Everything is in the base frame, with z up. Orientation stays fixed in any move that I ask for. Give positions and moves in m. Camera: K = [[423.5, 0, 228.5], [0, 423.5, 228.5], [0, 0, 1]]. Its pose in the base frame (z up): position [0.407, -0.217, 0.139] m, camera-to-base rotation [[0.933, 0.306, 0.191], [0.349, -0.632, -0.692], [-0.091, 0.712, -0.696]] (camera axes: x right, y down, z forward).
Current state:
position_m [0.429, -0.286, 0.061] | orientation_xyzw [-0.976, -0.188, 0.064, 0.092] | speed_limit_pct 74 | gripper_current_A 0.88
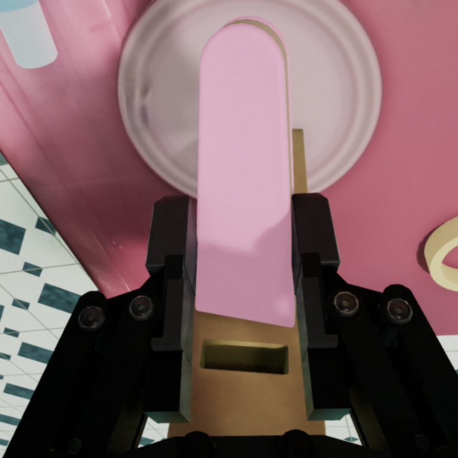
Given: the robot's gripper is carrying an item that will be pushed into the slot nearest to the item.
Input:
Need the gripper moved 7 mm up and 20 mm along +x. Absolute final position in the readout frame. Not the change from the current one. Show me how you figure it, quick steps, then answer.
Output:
Now at [0.429, -0.286, 0.061]
Move by [0.020, 0.000, 0.007]
x: 0.429 + 0.020 = 0.449
y: -0.286 + 0.000 = -0.286
z: 0.061 + 0.007 = 0.068
Answer: [0.449, -0.286, 0.068]
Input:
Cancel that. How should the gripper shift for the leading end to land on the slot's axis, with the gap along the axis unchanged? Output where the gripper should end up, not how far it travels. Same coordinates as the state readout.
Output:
[0.429, -0.286, 0.058]
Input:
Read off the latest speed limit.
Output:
74%
